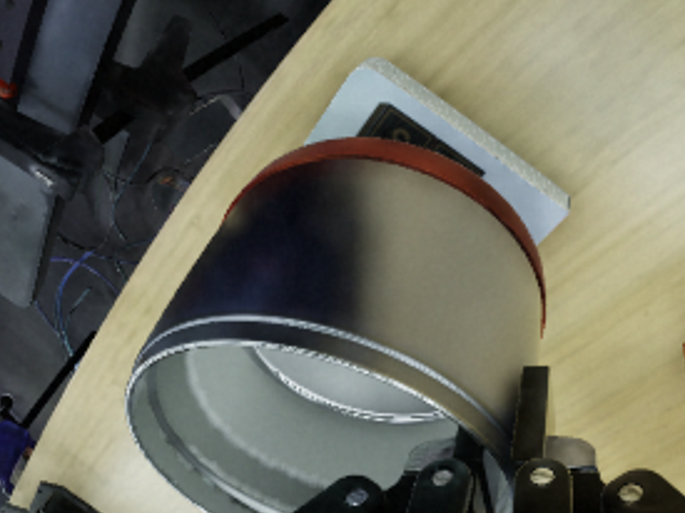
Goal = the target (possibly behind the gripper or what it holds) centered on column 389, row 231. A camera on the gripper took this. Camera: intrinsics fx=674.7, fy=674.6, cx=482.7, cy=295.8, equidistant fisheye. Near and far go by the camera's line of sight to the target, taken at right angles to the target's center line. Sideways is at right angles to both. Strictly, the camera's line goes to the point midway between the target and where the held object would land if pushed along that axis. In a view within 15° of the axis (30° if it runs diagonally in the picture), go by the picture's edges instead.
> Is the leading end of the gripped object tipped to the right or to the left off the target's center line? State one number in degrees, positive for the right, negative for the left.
-3.3

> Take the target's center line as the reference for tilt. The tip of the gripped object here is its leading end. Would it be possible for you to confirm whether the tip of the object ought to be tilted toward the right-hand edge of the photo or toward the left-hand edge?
It ought to be tilted toward the right-hand edge.

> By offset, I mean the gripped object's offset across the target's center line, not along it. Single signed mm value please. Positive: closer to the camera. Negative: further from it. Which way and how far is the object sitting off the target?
-4.2

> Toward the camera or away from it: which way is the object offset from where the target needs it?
Away

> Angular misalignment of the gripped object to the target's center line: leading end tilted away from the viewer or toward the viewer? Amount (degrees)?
5.8 degrees toward

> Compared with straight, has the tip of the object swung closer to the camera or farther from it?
closer
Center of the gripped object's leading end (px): [383, 274]
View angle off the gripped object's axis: 44.2 degrees
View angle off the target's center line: 34.7 degrees
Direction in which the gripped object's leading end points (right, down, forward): [0.13, -0.68, 0.72]
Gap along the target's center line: 19.5 mm
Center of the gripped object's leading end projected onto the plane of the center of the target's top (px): [396, 245]
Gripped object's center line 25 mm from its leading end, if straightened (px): [363, 318]
